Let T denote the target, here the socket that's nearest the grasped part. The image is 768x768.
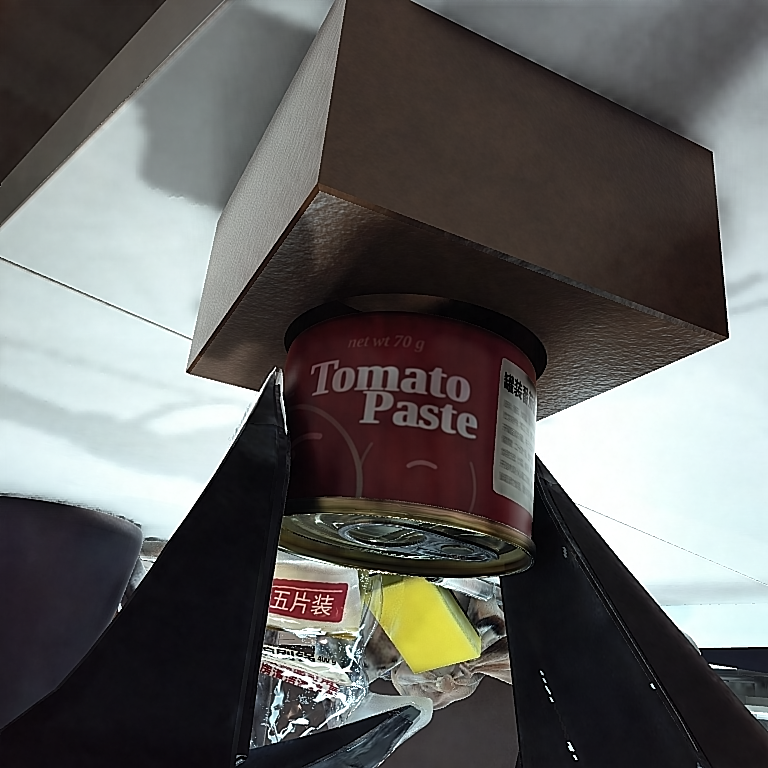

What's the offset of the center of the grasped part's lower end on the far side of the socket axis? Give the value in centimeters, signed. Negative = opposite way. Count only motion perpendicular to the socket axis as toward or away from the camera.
-0.35
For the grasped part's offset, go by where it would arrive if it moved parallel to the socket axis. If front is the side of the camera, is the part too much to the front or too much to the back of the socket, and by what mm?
Too much to the front, 3.5 mm.
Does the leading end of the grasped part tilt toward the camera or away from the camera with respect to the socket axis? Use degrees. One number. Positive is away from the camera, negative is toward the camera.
+1
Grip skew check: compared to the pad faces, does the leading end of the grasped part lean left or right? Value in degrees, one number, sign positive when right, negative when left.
0
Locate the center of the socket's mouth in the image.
[414, 358]
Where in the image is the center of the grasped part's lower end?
[411, 369]
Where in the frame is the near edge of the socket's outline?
[420, 294]
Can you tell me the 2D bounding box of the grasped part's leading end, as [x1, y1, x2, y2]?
[288, 307, 536, 414]
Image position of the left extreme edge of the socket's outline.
[285, 347]
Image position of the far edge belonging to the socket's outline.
[409, 405]
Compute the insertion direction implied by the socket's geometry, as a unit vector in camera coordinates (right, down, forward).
[0.09, -0.92, 0.38]
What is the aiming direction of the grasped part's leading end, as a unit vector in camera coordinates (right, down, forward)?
[0.11, -0.91, 0.40]
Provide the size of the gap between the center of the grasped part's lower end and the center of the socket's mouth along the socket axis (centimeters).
0.40 cm
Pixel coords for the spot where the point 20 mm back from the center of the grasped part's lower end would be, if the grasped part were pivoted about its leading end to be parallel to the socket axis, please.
[403, 459]
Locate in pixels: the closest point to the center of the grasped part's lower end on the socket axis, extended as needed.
[412, 375]
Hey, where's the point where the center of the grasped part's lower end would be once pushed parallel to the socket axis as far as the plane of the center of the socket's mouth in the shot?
[412, 351]
